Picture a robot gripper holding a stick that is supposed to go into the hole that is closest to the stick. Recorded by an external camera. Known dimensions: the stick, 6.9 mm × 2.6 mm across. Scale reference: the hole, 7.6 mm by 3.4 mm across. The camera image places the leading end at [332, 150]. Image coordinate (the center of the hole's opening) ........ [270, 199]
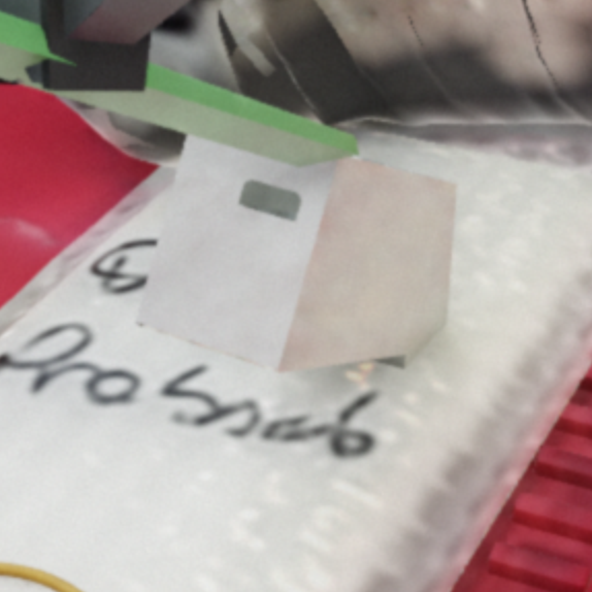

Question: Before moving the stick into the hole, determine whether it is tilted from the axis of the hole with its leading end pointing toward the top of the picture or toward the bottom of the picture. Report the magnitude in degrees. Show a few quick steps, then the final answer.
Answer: Leading end at [332, 150]
50 mm back along its center line: [174, 99]
If it were straight, that would be at [165, 106]
The difference has a component of 8.8 px toward the top of the picture
At about 11.3 px/mm, that's 8.8 / 11.3 = 0.8 mm
Its tail end leans asin(0.8 / 50) = 1° that way, so its leading end points toward the bottom of the picture
Final answer: down, 1°
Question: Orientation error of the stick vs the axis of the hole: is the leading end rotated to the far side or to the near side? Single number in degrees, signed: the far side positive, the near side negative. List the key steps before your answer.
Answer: Leading end at [332, 150]
50 mm back along its center line: [174, 99]
If it were straight, that would be at [165, 106]
The difference has a component of 6.9 px to the near side
At about 10.23 px/mm, that's 6.9 / 10.23 = 0.7 mm
Its tail end leans asin(0.7 / 50) = 1° that way, so its leading end points to the far side
Final answer: 1
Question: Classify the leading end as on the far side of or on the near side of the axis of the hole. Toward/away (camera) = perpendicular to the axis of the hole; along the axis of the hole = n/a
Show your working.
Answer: Leading end at [332, 150], hole at [270, 199]
Gap along the axis ≈ 1.1 mm
Pushed straight in, it lands at [334, 150]
Its miss has a component of 52.9 px to the near side
Scale that way ≈ 7.96 px/mm
Offset = 52.9 / 7.96 = 6.6 mm
Final answer: near side
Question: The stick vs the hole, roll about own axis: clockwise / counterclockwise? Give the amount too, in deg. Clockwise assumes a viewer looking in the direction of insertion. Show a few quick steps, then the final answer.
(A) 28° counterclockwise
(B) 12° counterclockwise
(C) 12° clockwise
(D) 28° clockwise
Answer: Across its leading end, its midline runs from [330, 139] to [334, 160]
Matched to the hole, that would run from [335, 139] to [328, 160]
So it's rolled about 28° counterclockwise
Final answer: A
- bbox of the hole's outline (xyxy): [239, 180, 300, 221]
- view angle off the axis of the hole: 20°
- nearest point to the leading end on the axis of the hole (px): [267, 199]
